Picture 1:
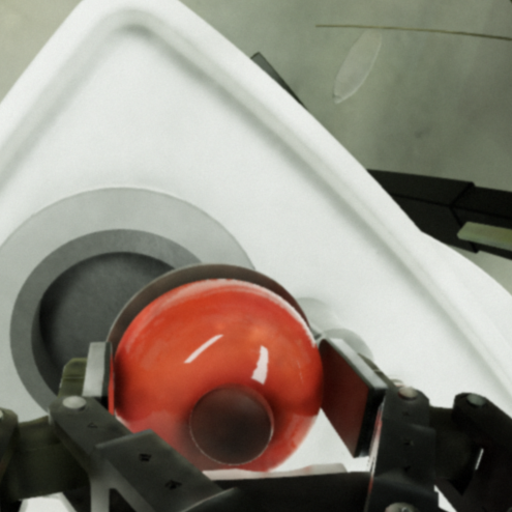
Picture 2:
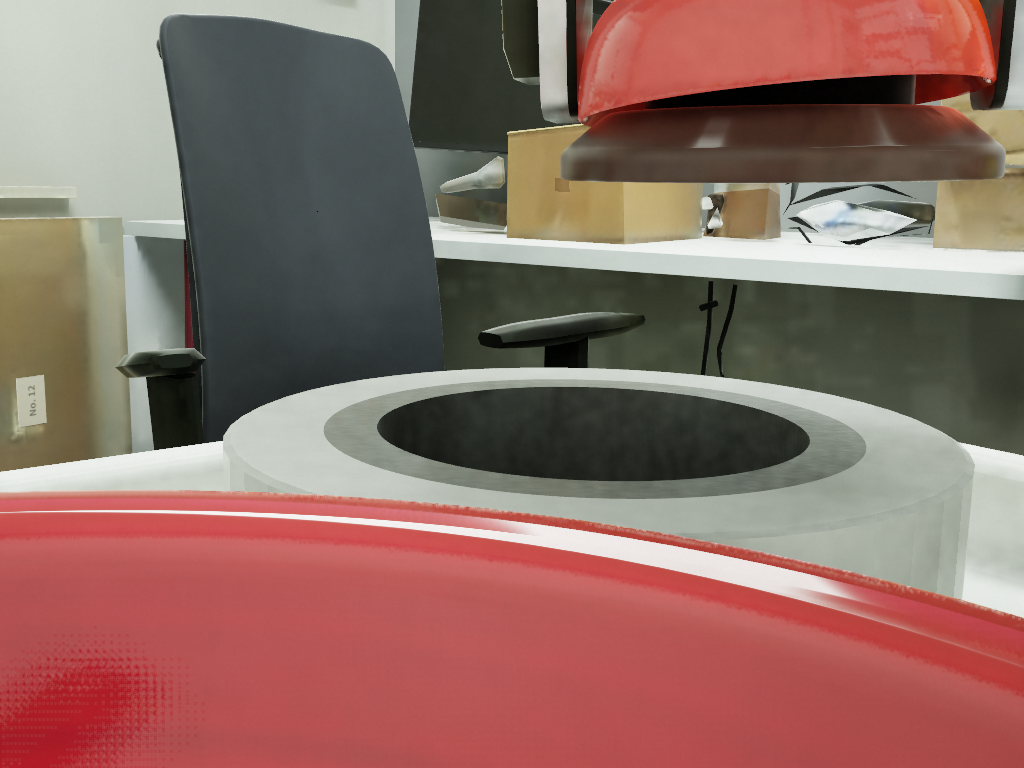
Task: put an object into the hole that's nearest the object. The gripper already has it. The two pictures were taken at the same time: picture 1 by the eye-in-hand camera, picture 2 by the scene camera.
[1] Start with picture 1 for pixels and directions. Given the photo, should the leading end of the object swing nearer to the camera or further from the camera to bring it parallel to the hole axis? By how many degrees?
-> further, 1.2°
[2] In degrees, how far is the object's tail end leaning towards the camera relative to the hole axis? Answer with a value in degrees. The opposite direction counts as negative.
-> -1.2
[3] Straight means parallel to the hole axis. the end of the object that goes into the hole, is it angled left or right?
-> right
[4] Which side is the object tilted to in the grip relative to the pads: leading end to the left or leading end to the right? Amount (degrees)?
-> left, 0.3°
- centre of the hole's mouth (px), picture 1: [121, 341]
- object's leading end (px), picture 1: [210, 366]
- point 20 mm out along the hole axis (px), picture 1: [122, 359]
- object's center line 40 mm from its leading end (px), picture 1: [232, 427]
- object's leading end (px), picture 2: [772, 177]
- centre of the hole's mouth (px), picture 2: [590, 425]
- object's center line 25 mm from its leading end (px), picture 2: [778, 24]
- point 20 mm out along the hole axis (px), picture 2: [594, 312]
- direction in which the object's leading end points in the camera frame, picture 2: [0.01, 0.98, 0.20]
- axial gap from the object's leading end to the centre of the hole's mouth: 43.4 mm
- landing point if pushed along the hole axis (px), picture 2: [758, 427]
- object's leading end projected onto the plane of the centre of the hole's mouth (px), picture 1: [191, 326]
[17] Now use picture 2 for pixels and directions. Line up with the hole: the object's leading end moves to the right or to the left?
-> left
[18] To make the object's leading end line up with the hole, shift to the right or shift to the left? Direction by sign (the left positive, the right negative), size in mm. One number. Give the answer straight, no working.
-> 29.2
